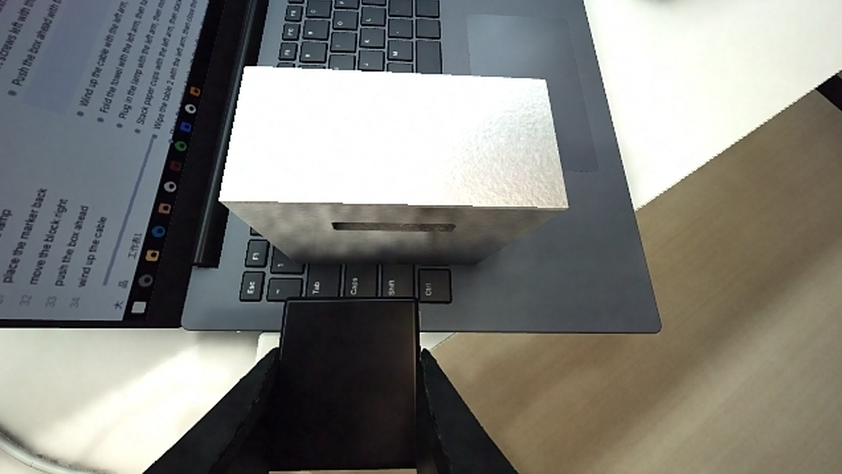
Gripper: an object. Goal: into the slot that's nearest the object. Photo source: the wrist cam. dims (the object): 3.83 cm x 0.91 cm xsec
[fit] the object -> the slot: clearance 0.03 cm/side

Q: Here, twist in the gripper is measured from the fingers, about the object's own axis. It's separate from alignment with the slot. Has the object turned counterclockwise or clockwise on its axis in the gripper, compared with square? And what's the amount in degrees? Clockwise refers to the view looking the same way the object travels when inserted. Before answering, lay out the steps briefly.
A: Across its leading end, its midline runs from x=287, y=298 to x=418, y=297
Square in the fingers, that would run from x=287, y=297 to x=417, y=297
So it's rolled about 1° counterclockwise
=> counterclockwise, 1 deg

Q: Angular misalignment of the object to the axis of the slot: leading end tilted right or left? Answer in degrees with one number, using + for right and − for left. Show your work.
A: Leading end at x=353, y=297
30 mm back along its center line: x=347, y=418
If it were straight, that would be at x=347, y=417
The difference has a component of 0.1 px right
At about 3.87 px/mm, that's 0.1 / 3.87 = 0.0 mm
Its back end leans asin(0.0 / 30) = 0° that way
=> 0

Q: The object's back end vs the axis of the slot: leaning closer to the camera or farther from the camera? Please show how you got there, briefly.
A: If it were straight, the object would be seen about 86° from end-on
It's seen about 83° from end-on
Its back end leans 86 - 83 = 3° closer to the camera, so its leading end points farther from the camera
=> closer

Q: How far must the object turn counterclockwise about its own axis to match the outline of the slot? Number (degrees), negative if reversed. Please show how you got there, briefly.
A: Across its leading end, its midline runs from x=287, y=298 to x=418, y=297
Matched to the slot, that would run from x=287, y=297 to x=417, y=298
So it's rolled about 2° counterclockwise
=> -2

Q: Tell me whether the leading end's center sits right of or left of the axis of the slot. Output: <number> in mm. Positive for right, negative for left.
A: -11.9

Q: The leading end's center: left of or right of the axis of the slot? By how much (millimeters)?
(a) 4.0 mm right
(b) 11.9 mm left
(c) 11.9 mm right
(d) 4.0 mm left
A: b

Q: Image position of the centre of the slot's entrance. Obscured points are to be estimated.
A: x=394, y=227

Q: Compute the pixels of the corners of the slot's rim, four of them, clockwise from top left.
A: x=330, y=222, x=457, y=224, x=451, y=231, x=333, y=230

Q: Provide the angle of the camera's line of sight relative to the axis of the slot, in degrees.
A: 75 deg

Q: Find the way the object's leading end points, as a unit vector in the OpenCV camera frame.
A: [-0.01, -0.91, 0.41]

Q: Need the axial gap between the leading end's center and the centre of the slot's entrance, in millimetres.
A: 21.6 mm

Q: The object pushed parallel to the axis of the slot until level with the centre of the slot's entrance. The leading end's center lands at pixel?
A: x=356, y=226
